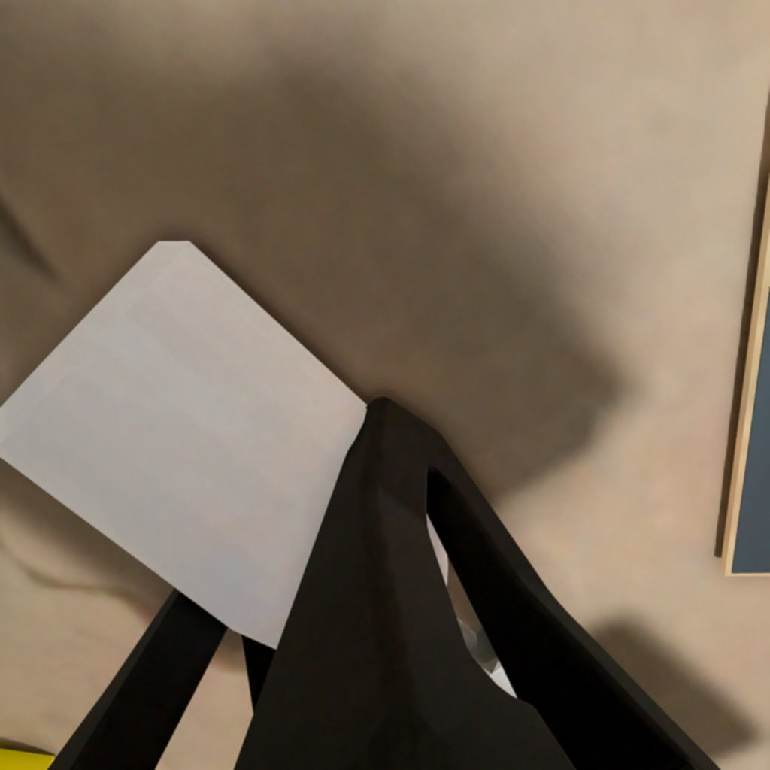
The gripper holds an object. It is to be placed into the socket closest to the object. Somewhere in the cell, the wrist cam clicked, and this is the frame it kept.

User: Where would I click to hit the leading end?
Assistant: (461,648)
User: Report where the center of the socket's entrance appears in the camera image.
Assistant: (489,641)
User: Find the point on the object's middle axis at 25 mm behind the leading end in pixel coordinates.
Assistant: (360,564)
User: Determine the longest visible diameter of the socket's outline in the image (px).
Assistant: 51
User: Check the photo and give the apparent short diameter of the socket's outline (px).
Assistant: 30
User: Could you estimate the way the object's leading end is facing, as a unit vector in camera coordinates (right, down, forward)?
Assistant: [0.69, 0.65, 0.30]
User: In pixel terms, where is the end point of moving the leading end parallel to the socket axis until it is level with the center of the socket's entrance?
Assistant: (463,650)
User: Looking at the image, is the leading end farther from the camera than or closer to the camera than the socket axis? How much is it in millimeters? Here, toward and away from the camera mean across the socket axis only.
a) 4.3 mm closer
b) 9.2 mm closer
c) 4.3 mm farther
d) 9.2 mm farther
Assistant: c
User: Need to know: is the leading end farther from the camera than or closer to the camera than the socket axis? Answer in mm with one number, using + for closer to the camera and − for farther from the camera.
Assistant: -4.3
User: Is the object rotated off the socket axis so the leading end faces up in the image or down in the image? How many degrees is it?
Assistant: 0°
